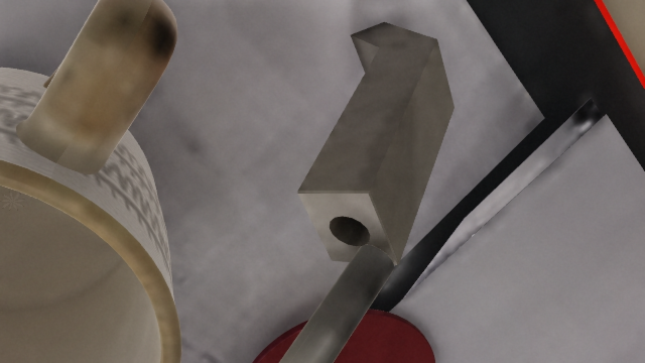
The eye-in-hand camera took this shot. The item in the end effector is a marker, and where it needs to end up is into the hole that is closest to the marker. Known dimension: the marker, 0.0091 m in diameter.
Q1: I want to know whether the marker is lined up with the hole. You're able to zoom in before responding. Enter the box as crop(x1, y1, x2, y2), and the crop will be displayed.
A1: crop(260, 123, 500, 363)
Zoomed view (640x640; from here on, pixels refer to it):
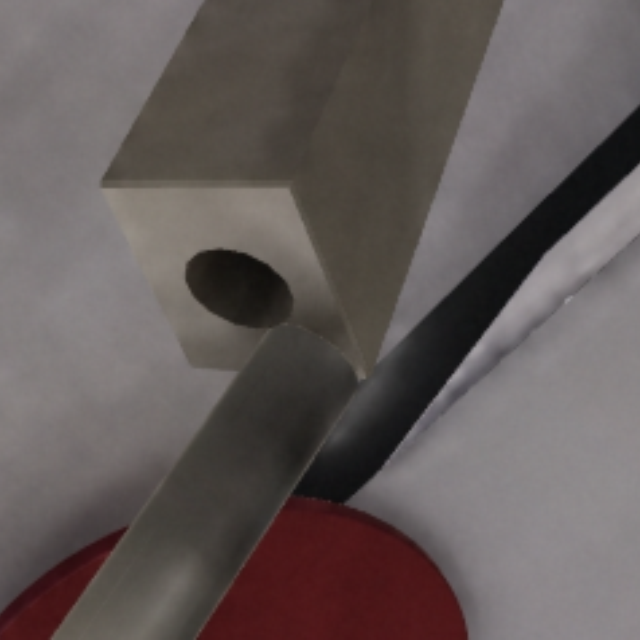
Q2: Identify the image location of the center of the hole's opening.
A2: [238, 289]
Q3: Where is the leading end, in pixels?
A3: [316, 354]
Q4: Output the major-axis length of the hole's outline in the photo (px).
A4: 114
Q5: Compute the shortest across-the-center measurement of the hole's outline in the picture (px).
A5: 69
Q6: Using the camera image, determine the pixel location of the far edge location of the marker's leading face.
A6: [309, 373]
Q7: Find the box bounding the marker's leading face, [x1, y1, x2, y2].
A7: [271, 319, 362, 389]
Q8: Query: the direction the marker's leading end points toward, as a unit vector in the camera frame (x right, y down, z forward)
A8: [0.56, -0.71, 0.43]
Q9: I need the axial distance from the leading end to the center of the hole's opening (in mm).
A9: 2.5
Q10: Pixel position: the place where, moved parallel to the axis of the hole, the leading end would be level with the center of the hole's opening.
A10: [325, 331]
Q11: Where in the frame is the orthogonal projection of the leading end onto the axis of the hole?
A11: [228, 311]
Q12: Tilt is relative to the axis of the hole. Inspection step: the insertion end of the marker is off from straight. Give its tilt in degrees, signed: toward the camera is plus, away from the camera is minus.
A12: 13°
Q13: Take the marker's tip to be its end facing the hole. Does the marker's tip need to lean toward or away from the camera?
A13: It needs to lean away from the camera.
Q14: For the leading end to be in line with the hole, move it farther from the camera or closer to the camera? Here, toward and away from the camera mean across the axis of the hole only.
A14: Closer
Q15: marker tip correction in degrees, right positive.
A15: -11
